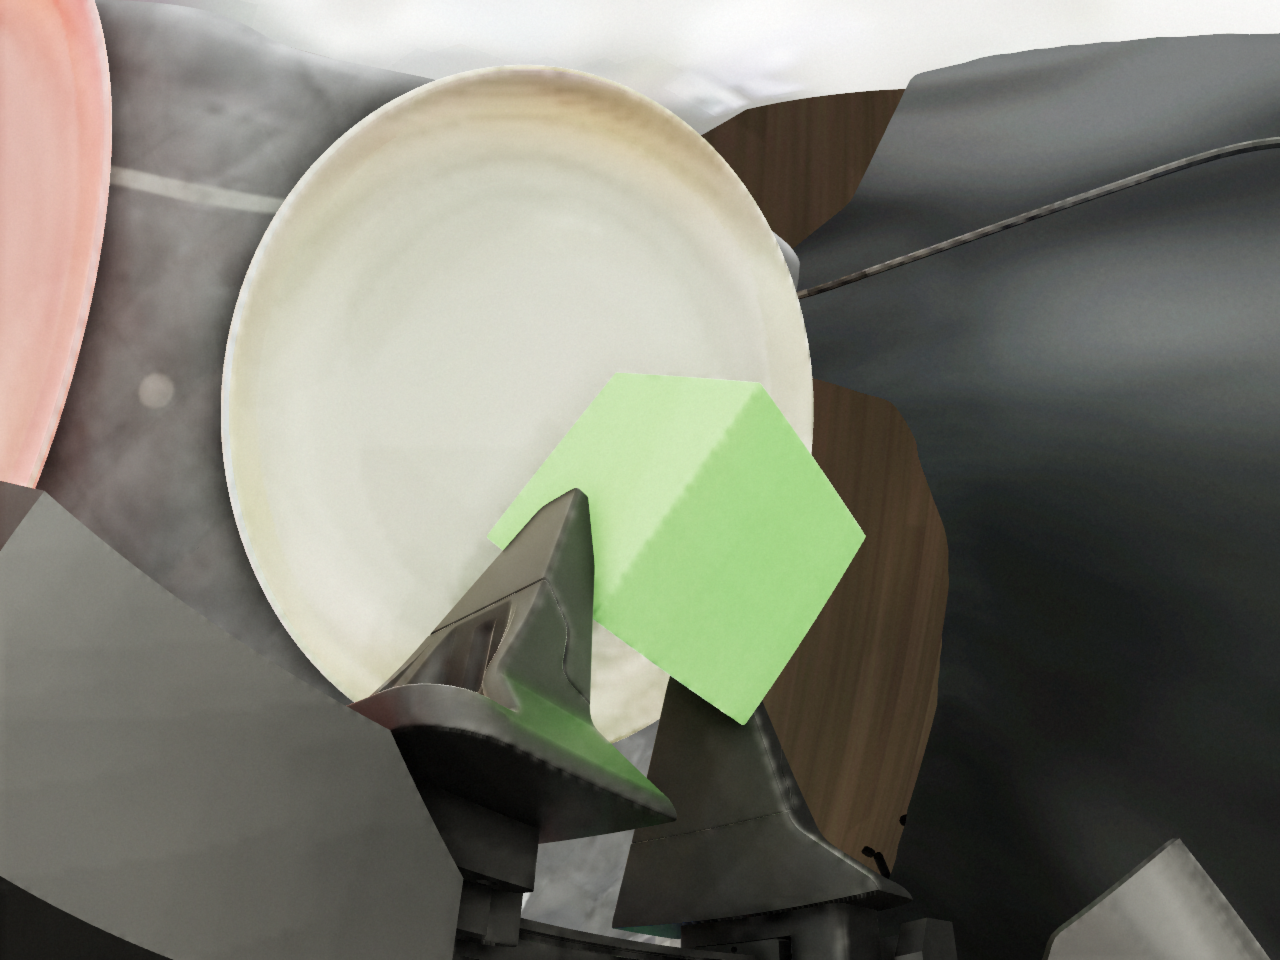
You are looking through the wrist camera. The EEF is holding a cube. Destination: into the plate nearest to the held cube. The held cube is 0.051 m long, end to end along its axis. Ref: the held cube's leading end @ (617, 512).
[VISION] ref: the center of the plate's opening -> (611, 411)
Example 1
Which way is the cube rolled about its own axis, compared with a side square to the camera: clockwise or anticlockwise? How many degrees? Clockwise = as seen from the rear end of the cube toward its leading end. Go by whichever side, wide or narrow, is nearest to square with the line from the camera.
clockwise, 17°
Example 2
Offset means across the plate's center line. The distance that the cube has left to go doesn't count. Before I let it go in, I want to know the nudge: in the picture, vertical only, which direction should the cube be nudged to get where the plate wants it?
Up
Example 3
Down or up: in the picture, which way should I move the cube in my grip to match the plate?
up
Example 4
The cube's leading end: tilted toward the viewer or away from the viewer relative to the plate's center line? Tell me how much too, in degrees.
away, 7°
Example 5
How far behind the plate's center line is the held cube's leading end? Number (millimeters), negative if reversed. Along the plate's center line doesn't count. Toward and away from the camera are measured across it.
-5.7
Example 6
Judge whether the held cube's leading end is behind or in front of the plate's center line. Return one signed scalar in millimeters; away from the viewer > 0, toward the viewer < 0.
-5.7
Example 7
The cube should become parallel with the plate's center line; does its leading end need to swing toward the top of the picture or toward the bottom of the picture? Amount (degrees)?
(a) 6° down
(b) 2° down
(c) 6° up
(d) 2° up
a
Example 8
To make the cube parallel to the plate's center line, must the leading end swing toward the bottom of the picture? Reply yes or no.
yes
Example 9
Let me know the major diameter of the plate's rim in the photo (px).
684 px
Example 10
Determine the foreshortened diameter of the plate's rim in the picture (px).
575 px
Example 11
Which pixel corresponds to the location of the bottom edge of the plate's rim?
(581, 749)
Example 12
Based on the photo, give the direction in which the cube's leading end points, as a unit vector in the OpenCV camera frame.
[-0.55, -0.17, 0.82]
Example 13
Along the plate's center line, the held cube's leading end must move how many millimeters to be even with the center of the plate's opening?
13.3 mm
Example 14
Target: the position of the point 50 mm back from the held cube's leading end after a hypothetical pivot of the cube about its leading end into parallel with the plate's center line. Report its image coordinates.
(782, 543)
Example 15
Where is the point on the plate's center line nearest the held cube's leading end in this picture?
(644, 412)
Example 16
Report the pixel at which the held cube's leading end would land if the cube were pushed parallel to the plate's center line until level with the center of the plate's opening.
(585, 506)
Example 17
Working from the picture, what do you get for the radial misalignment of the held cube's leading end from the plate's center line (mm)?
26.4 mm
